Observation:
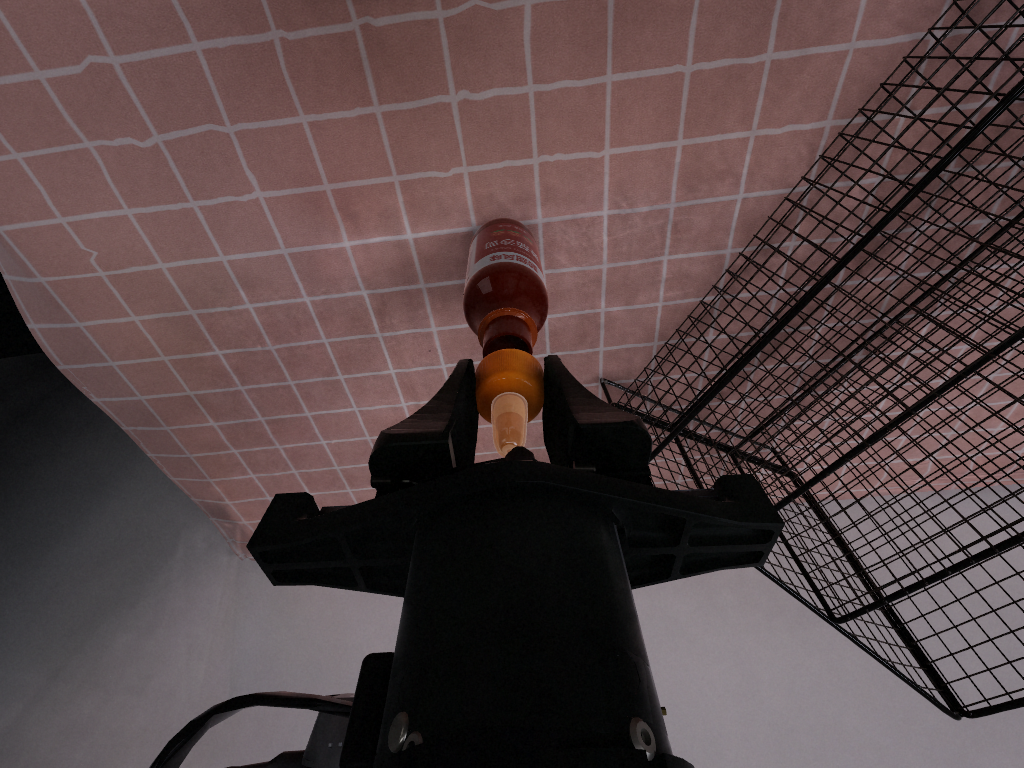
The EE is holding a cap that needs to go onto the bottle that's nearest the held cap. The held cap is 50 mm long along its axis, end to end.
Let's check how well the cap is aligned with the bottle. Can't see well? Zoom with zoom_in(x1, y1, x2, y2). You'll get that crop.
zoom_in(400, 300, 610, 510)
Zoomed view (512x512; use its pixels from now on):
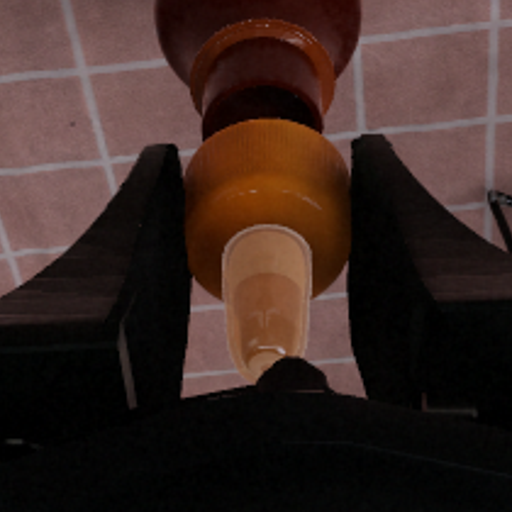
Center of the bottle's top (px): (262, 131)
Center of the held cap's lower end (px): (266, 190)
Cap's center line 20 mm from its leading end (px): (269, 254)
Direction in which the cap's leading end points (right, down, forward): [-0.03, -0.57, 0.82]
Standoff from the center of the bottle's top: 15.9 mm
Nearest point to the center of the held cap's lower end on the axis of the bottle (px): (264, 178)
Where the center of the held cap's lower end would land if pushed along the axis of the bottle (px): (264, 143)

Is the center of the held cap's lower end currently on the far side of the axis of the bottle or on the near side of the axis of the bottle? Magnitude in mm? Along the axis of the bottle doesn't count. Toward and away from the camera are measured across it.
2.8 mm to the far side

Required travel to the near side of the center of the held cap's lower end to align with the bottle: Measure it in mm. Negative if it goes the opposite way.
+2.8

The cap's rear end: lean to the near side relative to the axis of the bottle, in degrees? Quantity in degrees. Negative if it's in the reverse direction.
+3

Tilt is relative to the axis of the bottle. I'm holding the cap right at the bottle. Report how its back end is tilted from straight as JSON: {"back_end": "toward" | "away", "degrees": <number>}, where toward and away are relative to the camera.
{"back_end": "toward", "degrees": 3}
